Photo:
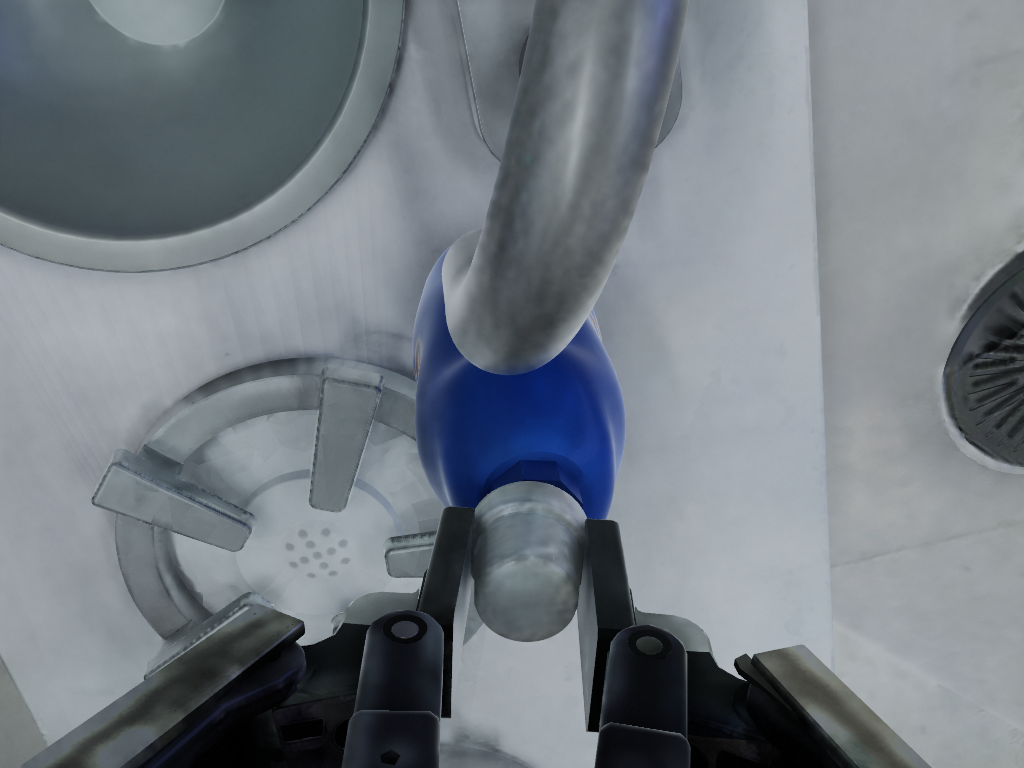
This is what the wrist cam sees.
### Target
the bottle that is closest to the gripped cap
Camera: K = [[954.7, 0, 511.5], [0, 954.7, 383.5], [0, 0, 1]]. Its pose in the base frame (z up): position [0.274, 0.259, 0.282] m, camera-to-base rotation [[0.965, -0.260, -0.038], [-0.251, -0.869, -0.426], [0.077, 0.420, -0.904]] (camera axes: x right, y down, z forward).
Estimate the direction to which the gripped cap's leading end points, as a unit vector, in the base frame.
[0.10, -0.04, -0.99]
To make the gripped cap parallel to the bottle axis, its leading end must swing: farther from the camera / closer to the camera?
Closer
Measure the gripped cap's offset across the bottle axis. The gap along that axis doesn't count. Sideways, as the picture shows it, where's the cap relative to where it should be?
Too far left
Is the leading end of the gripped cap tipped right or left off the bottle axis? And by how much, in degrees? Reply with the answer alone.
Right, 6°
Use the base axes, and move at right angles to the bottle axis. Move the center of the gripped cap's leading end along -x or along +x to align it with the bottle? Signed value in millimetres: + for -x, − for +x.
-2.2
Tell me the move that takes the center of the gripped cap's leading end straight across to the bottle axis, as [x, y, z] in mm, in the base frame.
[2.2, -0.6, 0.0]
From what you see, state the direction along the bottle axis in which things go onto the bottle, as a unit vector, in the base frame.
[0.00, 0.00, -1.00]
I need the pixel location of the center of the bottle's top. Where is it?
(537, 517)
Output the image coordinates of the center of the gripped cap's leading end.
(529, 532)
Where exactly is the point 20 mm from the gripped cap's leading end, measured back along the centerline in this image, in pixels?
(527, 591)
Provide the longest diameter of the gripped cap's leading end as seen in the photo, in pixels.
121 px
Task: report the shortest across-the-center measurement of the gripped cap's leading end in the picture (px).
102 px
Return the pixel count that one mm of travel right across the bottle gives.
4.7
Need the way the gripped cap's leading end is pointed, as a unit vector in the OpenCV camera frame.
[0.03, -0.41, 0.91]
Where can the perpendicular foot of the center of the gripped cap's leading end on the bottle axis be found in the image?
(540, 531)
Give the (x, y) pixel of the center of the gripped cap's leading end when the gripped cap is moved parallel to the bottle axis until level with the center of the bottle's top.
(526, 518)
